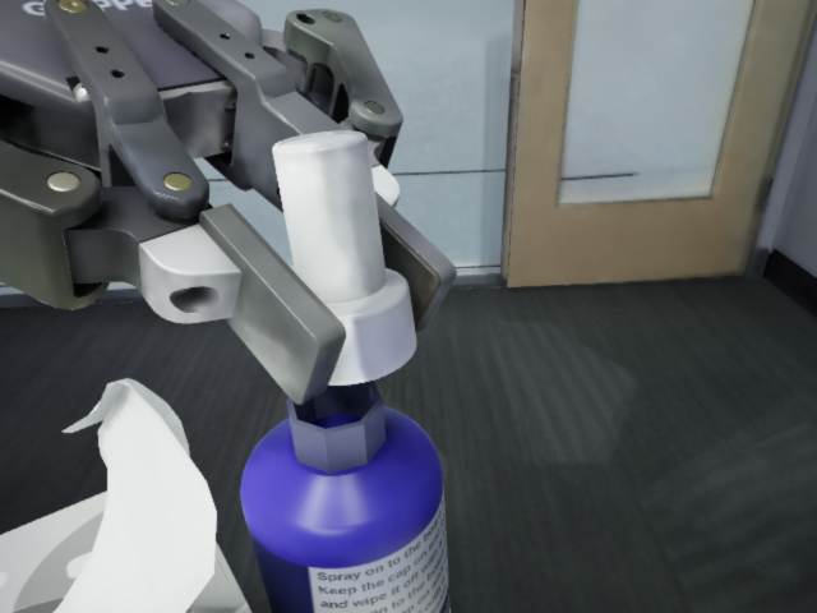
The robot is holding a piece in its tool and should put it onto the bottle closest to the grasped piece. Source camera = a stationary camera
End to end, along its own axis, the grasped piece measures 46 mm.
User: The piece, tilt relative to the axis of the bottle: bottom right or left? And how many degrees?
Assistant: 3° right
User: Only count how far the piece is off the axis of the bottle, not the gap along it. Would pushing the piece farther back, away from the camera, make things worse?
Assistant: No
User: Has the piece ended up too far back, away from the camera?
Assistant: No
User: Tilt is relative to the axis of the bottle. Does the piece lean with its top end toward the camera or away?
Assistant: away
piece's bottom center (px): (353, 350)
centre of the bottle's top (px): (334, 400)
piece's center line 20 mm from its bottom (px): (340, 267)
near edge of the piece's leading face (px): (357, 384)
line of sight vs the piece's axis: 61°
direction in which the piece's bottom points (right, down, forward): [0.10, 0.90, 0.43]
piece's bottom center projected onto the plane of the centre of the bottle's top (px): (357, 400)
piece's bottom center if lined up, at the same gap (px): (328, 350)
